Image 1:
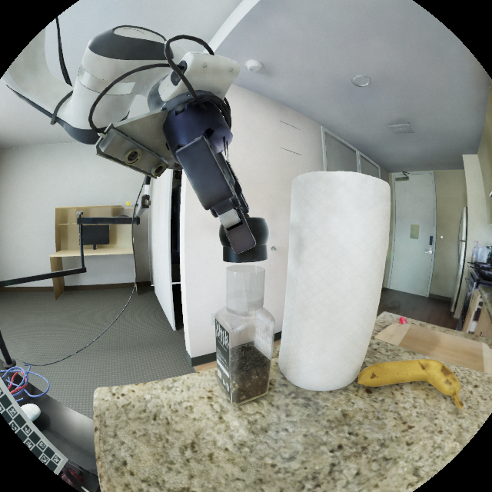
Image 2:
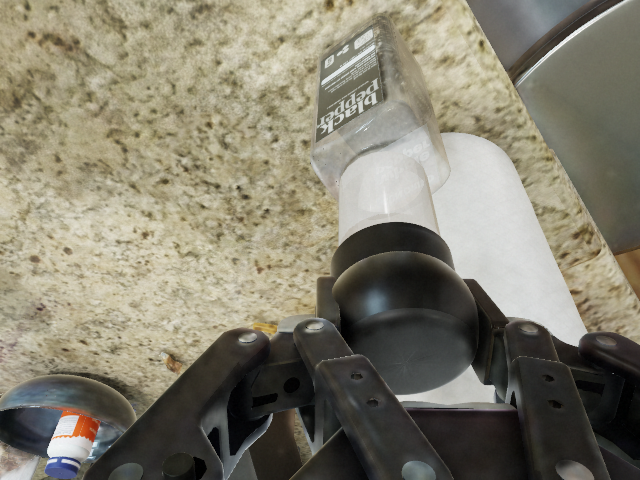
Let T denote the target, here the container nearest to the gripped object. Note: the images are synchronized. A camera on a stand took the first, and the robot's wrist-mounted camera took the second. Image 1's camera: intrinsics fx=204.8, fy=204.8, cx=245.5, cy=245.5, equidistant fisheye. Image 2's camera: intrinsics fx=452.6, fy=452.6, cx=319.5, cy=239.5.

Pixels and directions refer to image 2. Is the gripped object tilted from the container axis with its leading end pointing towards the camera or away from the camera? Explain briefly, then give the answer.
If it were straight, the gripped object would be seen about 49° from end-on
It's seen about 45° from end-on
Its rear end leans 49 - 45 = 4° towards the camera, so its leading end points away from the camera
Final answer: Away
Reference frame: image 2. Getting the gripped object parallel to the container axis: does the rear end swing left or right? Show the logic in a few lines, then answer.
Leading end at (390, 268)
30 mm back along its center line: (399, 329)
If it were straight, that would be at (397, 333)
The difference has a component of 3.0 px right
At about 2.93 px/mm, that's 3.0 / 2.93 = 1.0 mm
Its rear end leans asin(1.0 / 30) = 2° that way, so its leading end points left
Final answer: Left
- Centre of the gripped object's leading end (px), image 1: (245, 259)
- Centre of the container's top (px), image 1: (245, 268)
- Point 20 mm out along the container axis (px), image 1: (245, 249)
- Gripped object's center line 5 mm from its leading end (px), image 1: (245, 254)
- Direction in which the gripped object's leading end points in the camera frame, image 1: [0.04, 1.00, 0.07]
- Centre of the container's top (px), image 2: (389, 250)
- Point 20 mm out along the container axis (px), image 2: (393, 289)
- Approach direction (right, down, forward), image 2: [0.03, -0.71, 0.71]
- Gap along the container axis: 9.8 mm
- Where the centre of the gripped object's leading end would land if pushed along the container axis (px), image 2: (388, 250)
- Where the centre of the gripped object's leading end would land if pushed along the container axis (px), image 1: (245, 268)
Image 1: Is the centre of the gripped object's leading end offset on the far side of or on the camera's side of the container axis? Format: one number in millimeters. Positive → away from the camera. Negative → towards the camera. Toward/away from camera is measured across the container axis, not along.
-0.5
